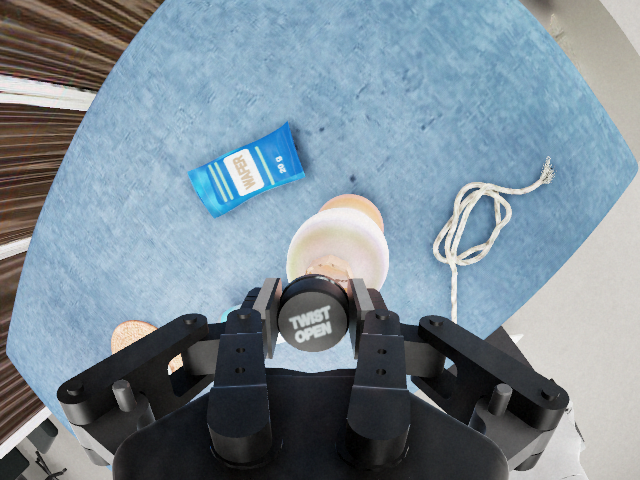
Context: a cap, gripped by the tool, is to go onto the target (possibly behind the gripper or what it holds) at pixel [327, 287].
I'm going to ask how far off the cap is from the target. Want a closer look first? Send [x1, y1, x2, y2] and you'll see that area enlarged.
[230, 210, 370, 350]
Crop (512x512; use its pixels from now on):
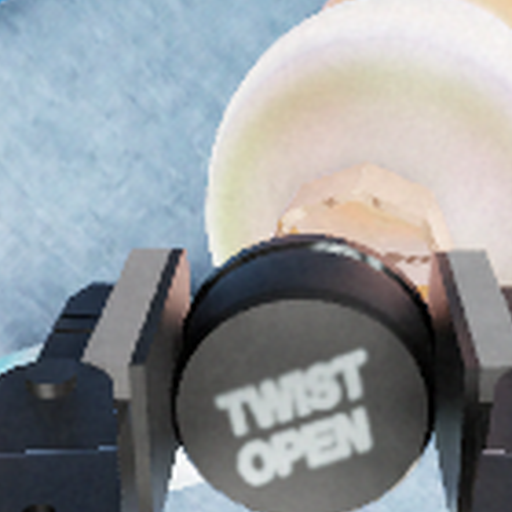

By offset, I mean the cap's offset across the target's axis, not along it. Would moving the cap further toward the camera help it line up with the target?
Yes

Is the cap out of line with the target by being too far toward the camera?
No

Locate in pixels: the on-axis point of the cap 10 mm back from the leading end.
[307, 388]

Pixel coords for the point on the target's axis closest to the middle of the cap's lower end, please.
[341, 326]

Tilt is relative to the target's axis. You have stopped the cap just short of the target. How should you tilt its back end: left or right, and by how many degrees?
Left, 7.3°

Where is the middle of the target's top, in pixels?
[355, 282]

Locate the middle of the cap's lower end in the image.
[308, 353]

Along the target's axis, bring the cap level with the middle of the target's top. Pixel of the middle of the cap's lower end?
[324, 308]

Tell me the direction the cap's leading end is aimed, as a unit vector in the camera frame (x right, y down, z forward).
[0.00, -0.24, 0.97]

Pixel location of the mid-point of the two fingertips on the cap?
[308, 338]

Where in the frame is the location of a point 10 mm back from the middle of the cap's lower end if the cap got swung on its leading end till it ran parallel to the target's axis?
[296, 387]
